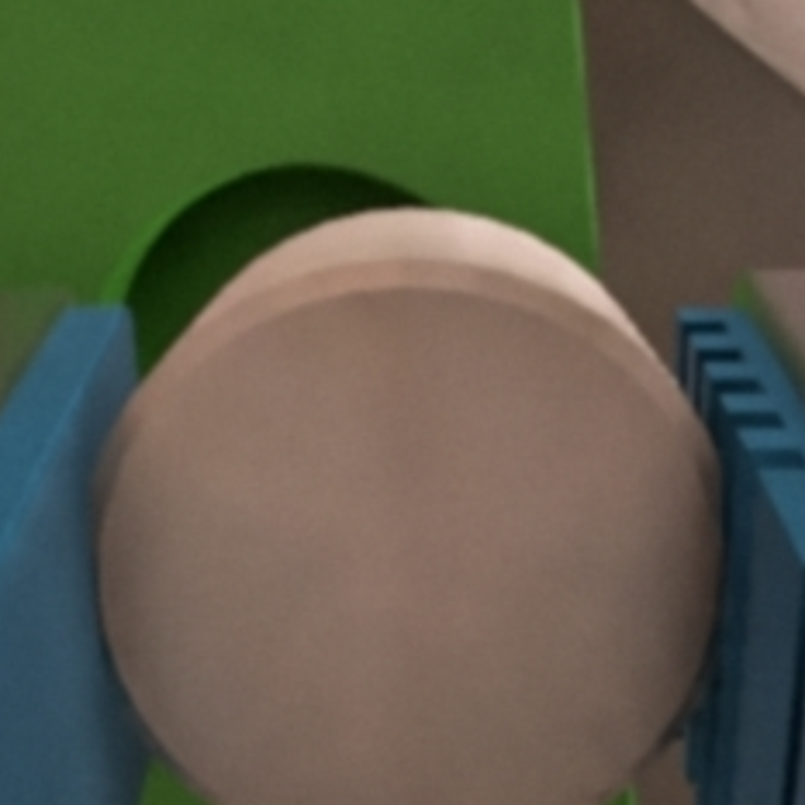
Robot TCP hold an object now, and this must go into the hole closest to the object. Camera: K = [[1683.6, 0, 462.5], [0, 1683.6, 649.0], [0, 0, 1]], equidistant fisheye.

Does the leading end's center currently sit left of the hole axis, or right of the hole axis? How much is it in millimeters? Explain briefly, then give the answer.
Leading end at x=412, y=454, hole at x=300, y=370
Gap along the axis ≈ 32.1 mm
Pushed straight in, it lands at x=406, y=375
Its miss has a component of 105.9 px right
Scale that way ≈ 13.84 px/mm
Offset = 105.9 / 13.84 = 7.7 mm
Final answer: Right, 7.7 mm

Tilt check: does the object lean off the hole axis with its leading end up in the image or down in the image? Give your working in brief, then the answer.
Leading end at x=412, y=454
20 mm back along its center line: x=407, y=562
If it were straight, that would be at x=419, y=538
The difference has a component of 24.0 px down in the image
At about 23.06 px/mm, that's 24.0 / 23.06 = 1.0 mm
Its tail end leans asin(1.0 / 20) = 3° that way, so its leading end points up in the image
Final answer: Up

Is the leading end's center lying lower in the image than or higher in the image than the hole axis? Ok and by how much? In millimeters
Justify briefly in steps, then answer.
Leading end at x=412, y=454, hole at x=300, y=370
Gap along the axis ≈ 32.1 mm
Pushed straight in, it lands at x=406, y=375
Its miss has a component of 6.4 px down in the image
Scale that way ≈ 13.67 px/mm
Offset = 6.4 / 13.67 = 0.5 mm
Final answer: Lower, 0.5 mm

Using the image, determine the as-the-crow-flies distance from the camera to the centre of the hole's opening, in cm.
12.2 cm

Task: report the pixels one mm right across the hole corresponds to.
13.8
